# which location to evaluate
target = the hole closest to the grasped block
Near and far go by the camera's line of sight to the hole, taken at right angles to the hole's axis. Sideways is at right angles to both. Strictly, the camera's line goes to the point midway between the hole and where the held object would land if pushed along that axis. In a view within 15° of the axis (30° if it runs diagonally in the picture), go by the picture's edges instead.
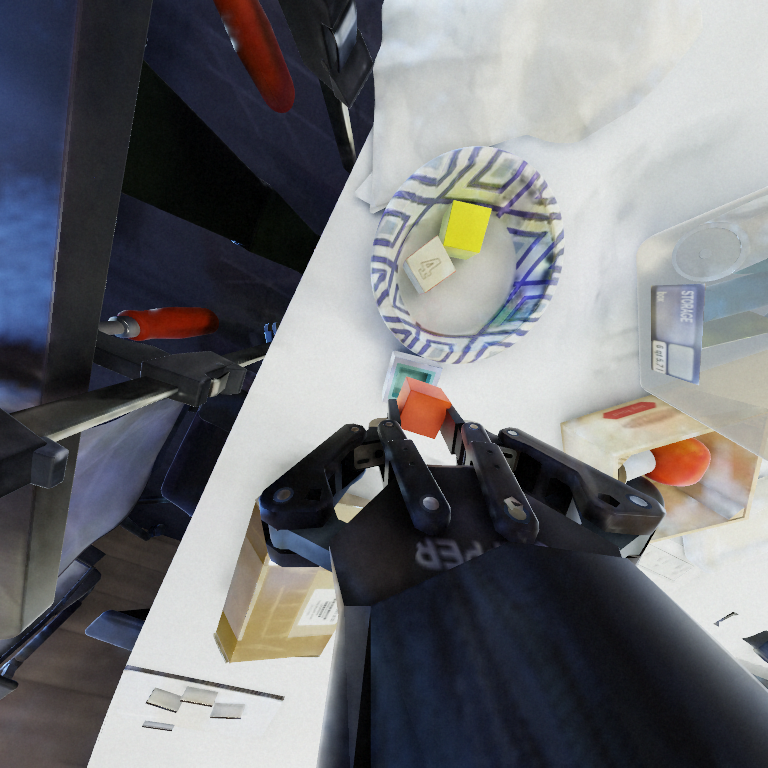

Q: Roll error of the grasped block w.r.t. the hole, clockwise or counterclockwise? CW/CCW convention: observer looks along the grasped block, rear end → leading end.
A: clockwise
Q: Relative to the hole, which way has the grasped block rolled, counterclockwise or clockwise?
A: clockwise
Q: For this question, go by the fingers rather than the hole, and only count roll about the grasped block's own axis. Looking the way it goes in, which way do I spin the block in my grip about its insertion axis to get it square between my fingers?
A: Counterclockwise
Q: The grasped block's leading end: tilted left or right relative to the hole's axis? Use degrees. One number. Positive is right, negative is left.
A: 0
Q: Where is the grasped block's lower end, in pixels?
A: x=416, y=398
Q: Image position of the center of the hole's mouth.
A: x=411, y=385
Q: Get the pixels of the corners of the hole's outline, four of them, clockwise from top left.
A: x=399, y=366, x=431, y=374, x=422, y=403, x=391, y=396
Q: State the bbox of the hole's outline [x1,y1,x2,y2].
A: [391, 366, 431, 403]
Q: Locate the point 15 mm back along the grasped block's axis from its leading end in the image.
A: x=419, y=406
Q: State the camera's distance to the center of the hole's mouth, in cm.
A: 21.3 cm
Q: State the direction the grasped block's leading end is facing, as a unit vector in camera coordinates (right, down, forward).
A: [-0.01, -0.32, 0.95]
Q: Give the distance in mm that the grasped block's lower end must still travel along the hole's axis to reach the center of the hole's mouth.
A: Can't tell exactly at this size: probably 26 to 48 mm. A closer look would help.
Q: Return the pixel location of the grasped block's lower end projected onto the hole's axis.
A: x=416, y=398
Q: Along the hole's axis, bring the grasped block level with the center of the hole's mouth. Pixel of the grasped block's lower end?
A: x=411, y=385
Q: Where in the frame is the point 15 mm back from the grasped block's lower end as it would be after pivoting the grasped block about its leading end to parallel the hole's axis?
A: x=419, y=406
